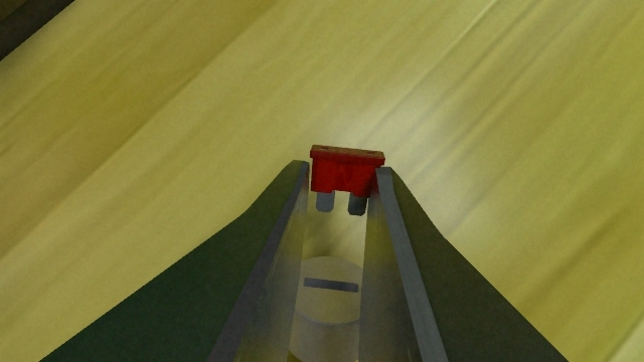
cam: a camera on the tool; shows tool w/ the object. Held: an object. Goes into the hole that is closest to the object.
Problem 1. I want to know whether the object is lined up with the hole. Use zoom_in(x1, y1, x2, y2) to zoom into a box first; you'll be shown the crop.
zoom_in(190, 20, 500, 330)
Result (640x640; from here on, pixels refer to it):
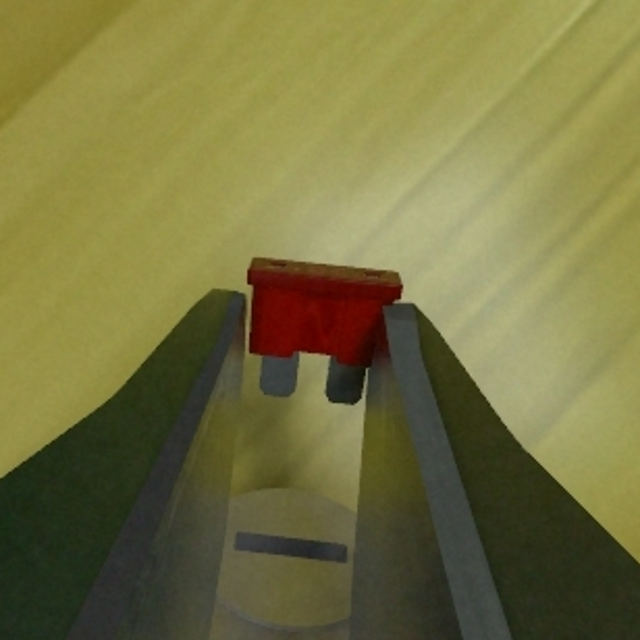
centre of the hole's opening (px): (290, 546)
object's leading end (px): (309, 399)
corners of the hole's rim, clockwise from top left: (236, 531), (346, 544), (348, 563), (232, 549)
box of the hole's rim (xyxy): [232, 531, 348, 563]
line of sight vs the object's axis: 57°
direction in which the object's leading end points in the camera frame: [-0.08, 0.89, 0.44]
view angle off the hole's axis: 49°
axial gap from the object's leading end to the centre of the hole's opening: 31.8 mm
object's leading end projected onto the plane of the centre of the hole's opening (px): (287, 573)
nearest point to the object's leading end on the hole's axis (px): (311, 380)
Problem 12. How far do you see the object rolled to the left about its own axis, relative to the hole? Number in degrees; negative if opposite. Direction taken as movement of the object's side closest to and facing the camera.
+1
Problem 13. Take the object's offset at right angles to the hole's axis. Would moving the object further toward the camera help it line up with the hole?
No
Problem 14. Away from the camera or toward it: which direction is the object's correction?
Away from the camera.
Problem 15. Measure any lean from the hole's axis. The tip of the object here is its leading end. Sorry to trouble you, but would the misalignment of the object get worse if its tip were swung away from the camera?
Yes
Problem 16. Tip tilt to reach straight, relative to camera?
5° toward the camera.
